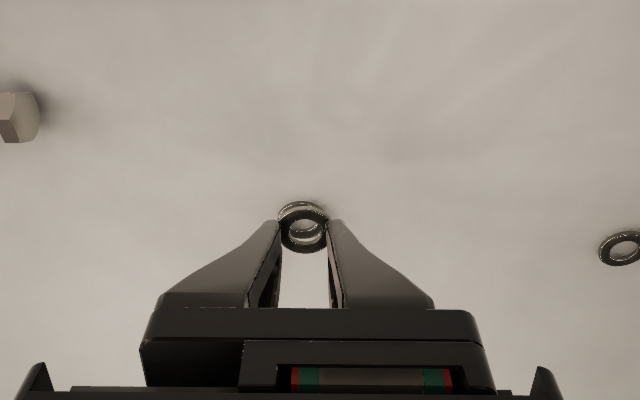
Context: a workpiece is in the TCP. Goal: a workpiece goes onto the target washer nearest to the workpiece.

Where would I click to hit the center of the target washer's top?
(302, 222)

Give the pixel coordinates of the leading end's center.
(305, 228)

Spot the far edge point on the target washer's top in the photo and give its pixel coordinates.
(301, 239)

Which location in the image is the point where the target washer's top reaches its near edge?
(302, 203)

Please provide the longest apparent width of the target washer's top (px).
50 px

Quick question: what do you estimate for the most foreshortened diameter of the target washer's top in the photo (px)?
35 px

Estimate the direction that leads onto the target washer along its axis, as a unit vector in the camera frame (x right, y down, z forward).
[0.02, -0.67, 0.74]

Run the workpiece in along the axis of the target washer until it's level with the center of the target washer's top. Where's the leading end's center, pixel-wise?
(307, 177)

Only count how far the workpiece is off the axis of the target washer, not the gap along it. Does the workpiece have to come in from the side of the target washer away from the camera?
No

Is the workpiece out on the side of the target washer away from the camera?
No

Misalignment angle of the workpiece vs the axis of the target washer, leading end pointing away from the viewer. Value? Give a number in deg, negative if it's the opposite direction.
5.7

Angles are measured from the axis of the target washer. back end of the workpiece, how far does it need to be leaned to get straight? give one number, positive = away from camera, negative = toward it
+5.7°

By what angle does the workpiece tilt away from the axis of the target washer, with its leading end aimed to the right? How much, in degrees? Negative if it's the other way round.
-0.4

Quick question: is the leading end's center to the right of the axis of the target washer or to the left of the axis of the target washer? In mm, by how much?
right, 1.3 mm

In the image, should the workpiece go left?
Yes

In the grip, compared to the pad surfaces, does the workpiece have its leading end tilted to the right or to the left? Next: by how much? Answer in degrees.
Hard to tell from this view: probably between 15.0° left and 24.0° right. A closer look or another angle would help.
